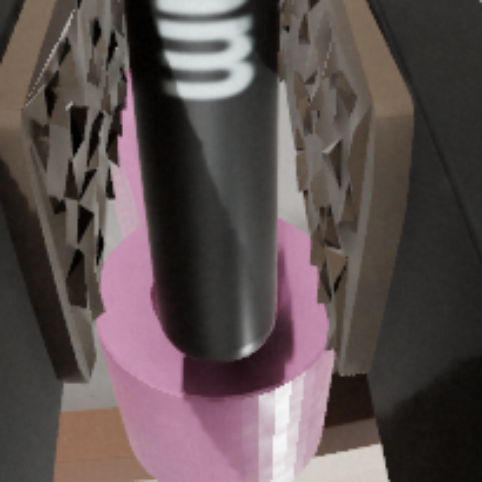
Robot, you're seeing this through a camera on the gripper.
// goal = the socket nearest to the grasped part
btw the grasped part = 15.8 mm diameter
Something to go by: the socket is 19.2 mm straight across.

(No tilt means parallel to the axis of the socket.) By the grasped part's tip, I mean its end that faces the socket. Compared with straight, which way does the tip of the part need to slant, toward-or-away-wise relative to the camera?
Away from the camera
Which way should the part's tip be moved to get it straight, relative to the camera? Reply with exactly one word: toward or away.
away
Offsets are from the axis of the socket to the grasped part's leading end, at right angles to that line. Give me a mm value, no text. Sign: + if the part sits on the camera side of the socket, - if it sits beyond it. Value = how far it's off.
7.5
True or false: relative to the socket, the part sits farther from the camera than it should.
False
